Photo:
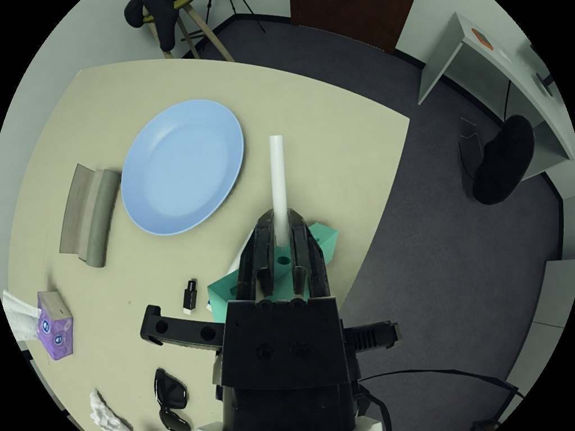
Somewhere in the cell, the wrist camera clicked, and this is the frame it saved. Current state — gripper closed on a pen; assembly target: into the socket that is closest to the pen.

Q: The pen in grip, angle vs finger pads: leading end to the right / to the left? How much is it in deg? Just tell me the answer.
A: right, 1°
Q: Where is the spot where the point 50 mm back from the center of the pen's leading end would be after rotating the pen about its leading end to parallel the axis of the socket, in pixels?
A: [290, 182]
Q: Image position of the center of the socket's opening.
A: [283, 260]
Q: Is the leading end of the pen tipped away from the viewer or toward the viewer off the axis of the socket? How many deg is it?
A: 0°
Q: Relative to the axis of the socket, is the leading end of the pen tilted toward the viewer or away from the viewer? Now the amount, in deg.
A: 0°
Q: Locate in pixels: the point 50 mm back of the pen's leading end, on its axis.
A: [278, 181]
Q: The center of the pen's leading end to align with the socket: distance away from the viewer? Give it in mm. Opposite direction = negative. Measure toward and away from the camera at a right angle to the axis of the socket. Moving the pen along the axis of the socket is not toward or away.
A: -9
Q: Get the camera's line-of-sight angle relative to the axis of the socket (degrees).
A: 55°
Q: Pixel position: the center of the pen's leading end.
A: [283, 251]
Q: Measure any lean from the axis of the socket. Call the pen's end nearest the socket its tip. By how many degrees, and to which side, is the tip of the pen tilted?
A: 8° to the right
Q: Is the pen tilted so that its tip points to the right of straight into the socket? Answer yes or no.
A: yes
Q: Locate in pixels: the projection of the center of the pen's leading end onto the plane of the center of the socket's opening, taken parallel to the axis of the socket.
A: [282, 253]
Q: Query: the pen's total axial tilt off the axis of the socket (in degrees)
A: 8°
